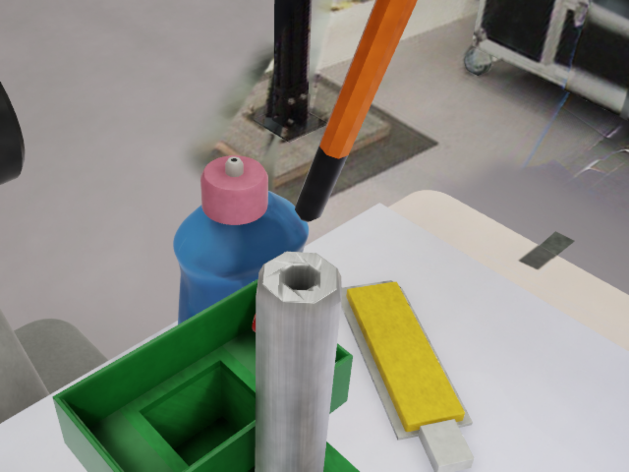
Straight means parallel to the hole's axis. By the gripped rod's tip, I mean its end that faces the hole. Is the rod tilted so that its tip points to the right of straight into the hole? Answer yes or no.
no
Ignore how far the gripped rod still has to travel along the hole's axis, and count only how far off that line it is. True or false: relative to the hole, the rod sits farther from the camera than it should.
False
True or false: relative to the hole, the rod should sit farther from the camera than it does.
True
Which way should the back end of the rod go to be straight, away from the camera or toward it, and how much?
Away from the camera, 15 degrees.
